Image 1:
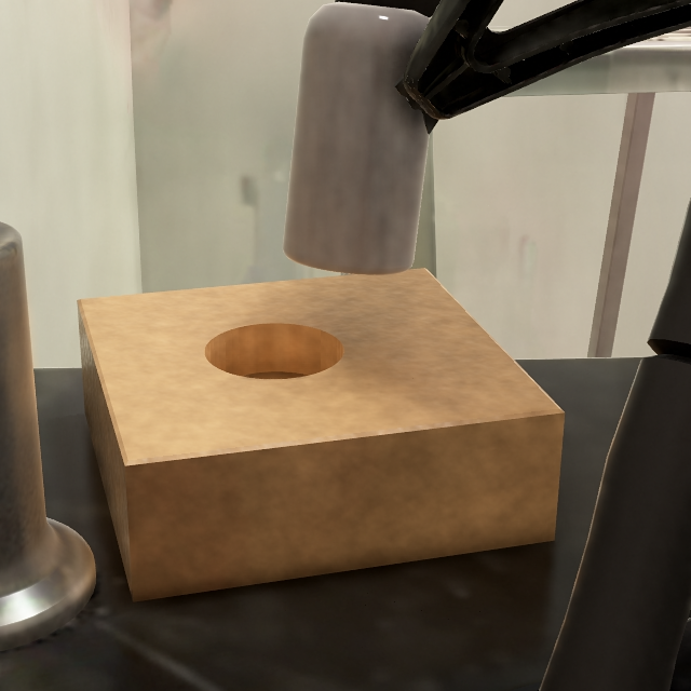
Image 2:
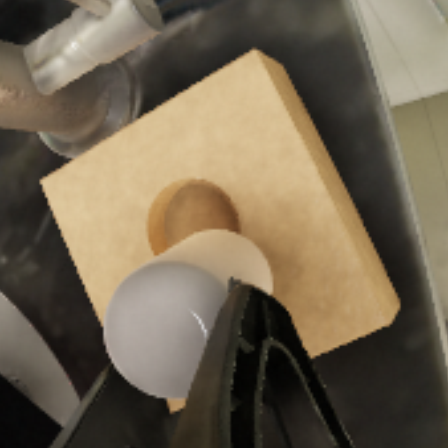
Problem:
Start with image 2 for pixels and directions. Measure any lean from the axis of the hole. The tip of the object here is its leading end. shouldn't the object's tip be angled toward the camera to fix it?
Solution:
yes

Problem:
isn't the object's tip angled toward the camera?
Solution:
no

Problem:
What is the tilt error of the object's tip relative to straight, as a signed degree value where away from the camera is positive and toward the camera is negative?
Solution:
+9°

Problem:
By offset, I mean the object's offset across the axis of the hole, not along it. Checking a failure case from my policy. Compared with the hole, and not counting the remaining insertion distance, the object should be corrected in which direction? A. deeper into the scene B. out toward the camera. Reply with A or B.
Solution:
A

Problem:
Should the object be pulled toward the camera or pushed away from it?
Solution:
pushed

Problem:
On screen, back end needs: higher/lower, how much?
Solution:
Higher, 6°

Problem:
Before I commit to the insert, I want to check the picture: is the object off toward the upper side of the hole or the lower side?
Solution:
It's off toward the lower side in the picture.
